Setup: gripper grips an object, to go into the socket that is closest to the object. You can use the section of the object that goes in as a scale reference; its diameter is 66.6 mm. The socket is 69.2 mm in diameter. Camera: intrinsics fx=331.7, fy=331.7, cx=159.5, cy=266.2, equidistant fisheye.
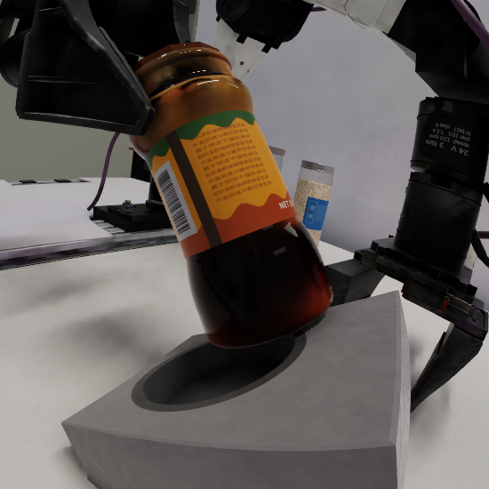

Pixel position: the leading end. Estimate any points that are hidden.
(272, 322)
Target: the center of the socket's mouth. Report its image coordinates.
(217, 362)
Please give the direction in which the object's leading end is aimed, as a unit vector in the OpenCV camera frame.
[0.36, 0.93, -0.02]
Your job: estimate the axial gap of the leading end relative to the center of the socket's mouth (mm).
1.8
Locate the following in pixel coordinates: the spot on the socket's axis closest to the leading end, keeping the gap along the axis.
(215, 358)
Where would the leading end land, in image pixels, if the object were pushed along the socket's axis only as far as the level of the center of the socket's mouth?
(273, 325)
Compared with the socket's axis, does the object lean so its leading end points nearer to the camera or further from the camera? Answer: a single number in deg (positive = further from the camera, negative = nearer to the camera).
-0.8
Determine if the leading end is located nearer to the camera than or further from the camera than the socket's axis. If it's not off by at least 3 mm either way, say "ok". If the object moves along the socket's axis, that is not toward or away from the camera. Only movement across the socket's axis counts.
Further
